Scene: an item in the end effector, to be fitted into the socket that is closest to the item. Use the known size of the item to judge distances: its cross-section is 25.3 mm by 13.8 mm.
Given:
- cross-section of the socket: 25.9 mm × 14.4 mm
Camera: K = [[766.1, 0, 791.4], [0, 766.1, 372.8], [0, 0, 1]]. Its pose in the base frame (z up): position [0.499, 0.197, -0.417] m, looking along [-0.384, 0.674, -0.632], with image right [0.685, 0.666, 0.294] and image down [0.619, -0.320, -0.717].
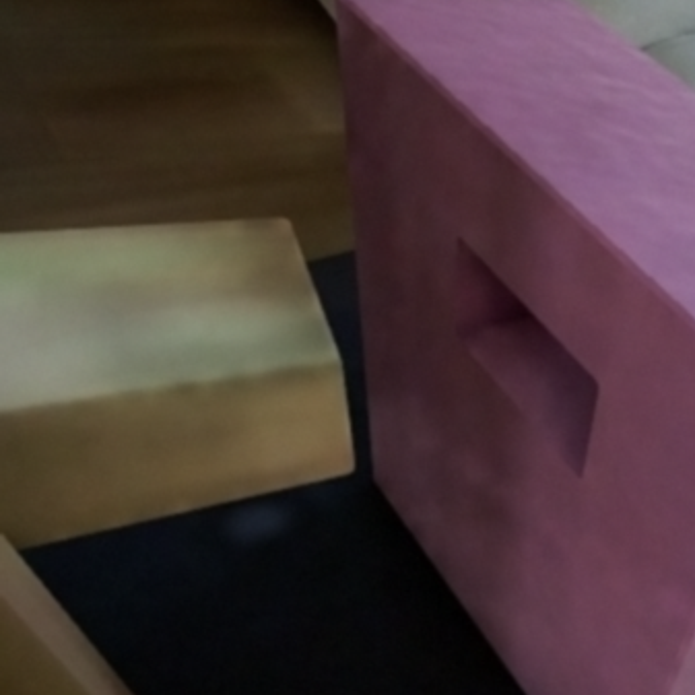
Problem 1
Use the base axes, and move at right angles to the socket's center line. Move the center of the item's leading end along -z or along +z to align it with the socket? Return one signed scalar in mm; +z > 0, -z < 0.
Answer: 0.2
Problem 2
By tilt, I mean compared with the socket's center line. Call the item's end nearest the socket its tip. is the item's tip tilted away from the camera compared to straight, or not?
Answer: no
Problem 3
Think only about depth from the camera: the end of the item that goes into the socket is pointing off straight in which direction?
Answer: Toward the camera
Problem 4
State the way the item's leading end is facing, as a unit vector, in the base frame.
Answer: [0.21, 0.98, 0.00]
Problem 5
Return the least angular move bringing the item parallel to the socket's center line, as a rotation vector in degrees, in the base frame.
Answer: [0, 0, 12]
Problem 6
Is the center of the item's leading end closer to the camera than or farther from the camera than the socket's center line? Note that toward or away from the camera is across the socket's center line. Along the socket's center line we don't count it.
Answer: Farther
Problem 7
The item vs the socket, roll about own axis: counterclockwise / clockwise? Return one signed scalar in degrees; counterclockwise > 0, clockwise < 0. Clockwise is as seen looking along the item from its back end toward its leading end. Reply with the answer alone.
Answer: 5
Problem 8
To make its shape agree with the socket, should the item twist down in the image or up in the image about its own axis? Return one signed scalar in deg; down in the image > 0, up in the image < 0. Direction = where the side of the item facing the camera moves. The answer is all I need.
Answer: 5
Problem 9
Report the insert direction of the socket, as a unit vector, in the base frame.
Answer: [0.00, 1.00, 0.00]
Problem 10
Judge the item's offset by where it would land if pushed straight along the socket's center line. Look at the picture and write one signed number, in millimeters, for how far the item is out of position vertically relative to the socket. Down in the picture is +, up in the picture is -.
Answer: -7.4 mm
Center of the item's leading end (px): [321, 339]
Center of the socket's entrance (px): [519, 356]
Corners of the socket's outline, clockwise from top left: [457, 233], [600, 384], [581, 481], [455, 334]
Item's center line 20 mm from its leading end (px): [45, 377]
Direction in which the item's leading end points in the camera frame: [0.79, -0.18, 0.58]
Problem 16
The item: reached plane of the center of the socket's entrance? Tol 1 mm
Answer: No
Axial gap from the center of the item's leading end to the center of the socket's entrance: 15.1 mm
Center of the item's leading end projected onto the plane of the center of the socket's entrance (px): [467, 300]
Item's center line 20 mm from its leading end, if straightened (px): [54, 410]
